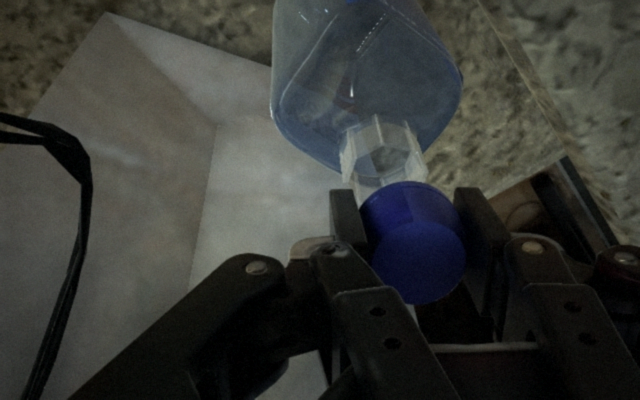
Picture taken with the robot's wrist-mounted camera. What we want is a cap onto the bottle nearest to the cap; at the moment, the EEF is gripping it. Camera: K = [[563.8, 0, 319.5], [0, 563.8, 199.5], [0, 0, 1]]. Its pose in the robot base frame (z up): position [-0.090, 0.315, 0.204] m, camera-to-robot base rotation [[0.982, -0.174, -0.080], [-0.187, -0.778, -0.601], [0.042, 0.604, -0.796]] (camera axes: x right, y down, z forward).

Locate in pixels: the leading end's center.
(404, 229)

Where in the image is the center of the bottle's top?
(386, 178)

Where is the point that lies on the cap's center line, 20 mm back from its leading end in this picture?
(417, 261)

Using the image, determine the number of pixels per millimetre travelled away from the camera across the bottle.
2.6

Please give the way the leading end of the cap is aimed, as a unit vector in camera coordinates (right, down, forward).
[-0.03, -0.38, 0.92]

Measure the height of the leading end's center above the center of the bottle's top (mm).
12.7 mm

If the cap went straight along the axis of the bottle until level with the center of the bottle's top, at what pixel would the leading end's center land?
(398, 203)

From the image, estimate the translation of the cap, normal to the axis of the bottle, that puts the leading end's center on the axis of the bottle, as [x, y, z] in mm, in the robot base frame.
[-2.7, 10.6, 0.0]

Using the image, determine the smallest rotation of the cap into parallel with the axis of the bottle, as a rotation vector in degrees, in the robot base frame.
[15, -2, 0]

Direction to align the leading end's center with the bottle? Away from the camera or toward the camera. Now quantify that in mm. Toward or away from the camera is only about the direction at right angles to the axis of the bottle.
Toward, 10.7 mm

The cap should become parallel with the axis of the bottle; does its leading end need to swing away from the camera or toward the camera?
Toward

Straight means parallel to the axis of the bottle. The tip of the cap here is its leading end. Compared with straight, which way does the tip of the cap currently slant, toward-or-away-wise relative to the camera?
Away from the camera

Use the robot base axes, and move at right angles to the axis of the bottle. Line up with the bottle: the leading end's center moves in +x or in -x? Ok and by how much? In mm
-x, 2.7 mm

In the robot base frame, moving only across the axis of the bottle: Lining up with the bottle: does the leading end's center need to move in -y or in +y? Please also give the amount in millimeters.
+y, 10.6 mm

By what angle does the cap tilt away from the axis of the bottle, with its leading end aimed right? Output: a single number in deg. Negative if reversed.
-3

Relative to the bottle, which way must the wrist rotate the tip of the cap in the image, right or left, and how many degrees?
Right, 3 degrees
